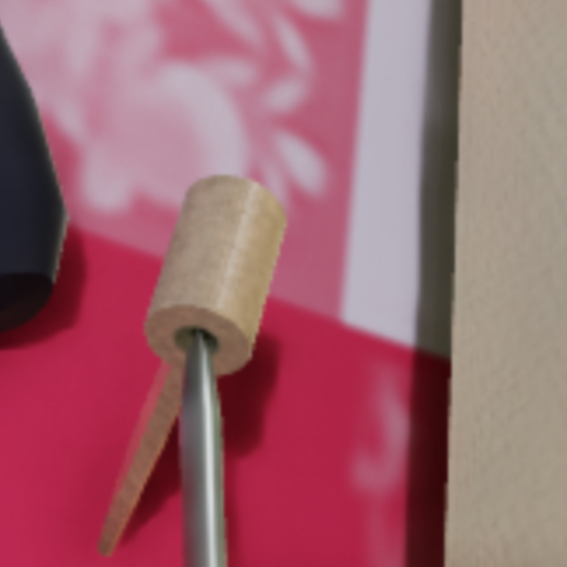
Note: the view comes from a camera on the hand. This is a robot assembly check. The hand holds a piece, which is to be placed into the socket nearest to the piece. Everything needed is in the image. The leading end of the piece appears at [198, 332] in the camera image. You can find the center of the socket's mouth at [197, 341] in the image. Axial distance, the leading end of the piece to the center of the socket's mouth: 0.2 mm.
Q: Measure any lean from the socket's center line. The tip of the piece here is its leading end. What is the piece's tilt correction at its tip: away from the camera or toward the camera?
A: The tip needs 2.8° toward the camera.

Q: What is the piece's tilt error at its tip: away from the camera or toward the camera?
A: The tip is off by 2.8° away from the camera.

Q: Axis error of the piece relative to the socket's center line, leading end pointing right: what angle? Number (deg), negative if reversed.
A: -14.3
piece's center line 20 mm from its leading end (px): [202, 480]
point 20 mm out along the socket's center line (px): [155, 484]
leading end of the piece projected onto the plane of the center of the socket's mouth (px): [198, 331]
